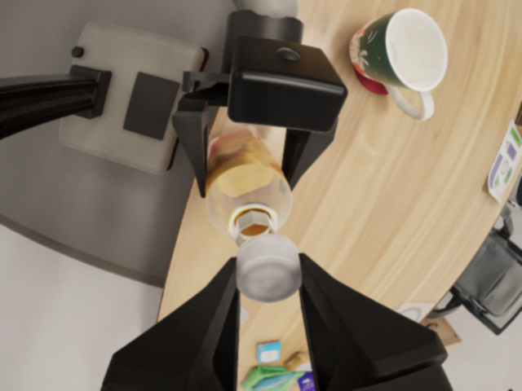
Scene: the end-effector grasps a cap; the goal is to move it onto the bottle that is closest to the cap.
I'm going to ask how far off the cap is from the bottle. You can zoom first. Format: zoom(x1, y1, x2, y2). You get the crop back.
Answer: zoom(180, 180, 330, 330)
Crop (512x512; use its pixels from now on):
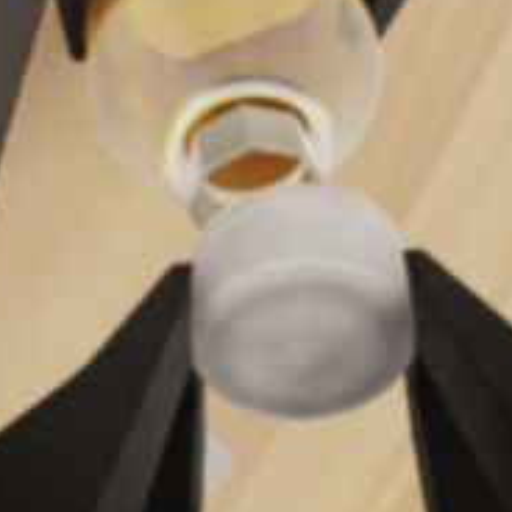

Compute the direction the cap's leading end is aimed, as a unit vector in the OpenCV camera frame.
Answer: [-0.02, -0.42, 0.91]

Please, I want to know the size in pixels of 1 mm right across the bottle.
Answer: 6.1

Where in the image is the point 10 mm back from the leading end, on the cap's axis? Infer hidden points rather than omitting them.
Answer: (302, 320)

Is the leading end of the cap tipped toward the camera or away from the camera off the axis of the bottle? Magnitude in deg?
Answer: 1 deg away

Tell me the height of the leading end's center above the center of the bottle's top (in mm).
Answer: 24.7

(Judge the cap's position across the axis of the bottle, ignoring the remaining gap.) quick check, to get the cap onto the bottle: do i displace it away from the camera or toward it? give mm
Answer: away from the camera, 4.7 mm

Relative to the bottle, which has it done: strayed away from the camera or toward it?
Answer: toward

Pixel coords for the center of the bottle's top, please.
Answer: (259, 202)

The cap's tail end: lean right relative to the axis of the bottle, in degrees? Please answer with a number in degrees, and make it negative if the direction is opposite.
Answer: -7

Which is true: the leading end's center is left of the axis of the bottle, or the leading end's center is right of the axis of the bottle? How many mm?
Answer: 3.4 mm right

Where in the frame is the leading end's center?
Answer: (298, 271)

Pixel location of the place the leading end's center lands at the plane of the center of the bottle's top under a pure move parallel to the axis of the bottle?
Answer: (274, 174)

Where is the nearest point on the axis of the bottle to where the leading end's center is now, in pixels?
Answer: (280, 301)
